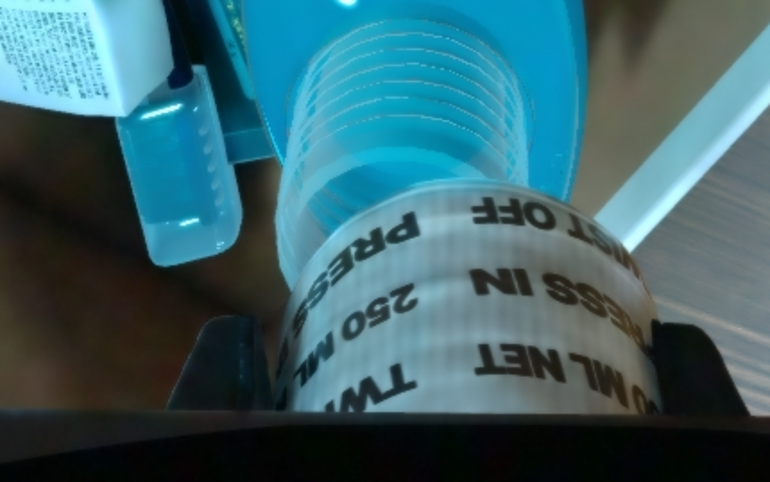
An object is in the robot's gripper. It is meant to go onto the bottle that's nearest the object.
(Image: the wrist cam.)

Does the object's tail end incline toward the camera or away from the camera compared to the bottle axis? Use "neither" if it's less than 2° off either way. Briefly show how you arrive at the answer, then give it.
If it were straight, the object would be seen about 39° from end-on
It's seen about 35° from end-on
Its tail end leans 39 - 35 = 4° toward the camera, so its leading end points away from the camera
Final answer: toward
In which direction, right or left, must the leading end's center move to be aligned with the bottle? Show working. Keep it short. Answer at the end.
Leading end at [469, 320], bottle at [401, 252]
Gap along the axis ≈ 10.5 mm
Pushed straight on, it lands at [470, 251]
Its miss has a component of 69.0 px right
Scale that way ≈ 10.54 px/mm
Offset = 69.0 / 10.54 = 6.5 mm
Final answer: left
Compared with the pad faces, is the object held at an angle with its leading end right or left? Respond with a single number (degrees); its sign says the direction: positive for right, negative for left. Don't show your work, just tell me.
-1
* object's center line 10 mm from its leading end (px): [469, 389]
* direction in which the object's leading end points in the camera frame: [0.00, -0.55, 0.83]
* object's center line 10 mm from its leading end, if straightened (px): [468, 394]
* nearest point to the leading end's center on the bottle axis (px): [396, 321]
